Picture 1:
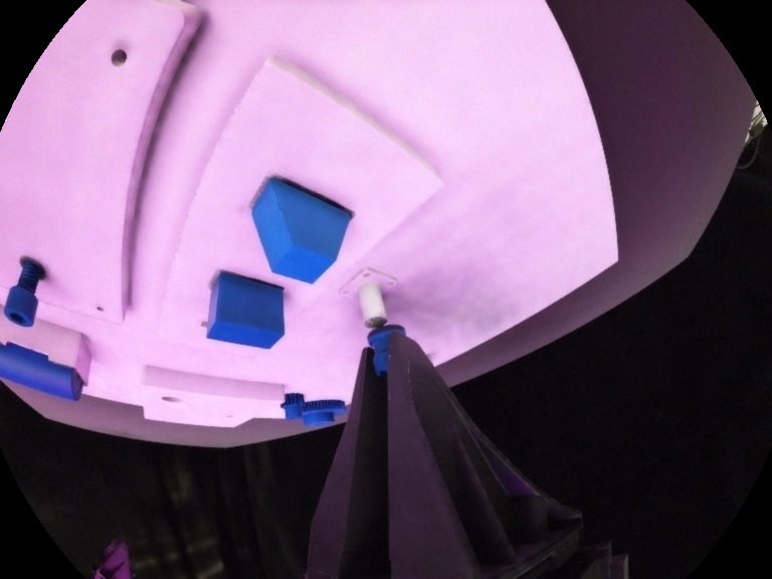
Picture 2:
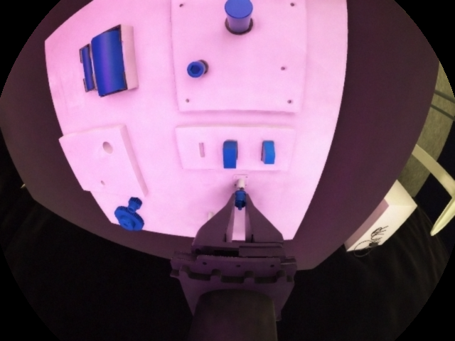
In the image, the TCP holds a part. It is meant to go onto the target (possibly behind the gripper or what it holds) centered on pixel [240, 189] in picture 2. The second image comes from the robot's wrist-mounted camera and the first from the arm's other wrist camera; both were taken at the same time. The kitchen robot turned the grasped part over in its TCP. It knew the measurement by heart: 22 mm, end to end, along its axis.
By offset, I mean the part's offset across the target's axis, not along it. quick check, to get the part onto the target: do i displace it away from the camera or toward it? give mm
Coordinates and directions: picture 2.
toward the camera, 4.0 mm

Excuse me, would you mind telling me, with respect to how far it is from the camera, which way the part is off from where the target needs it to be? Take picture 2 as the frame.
Too far from the camera
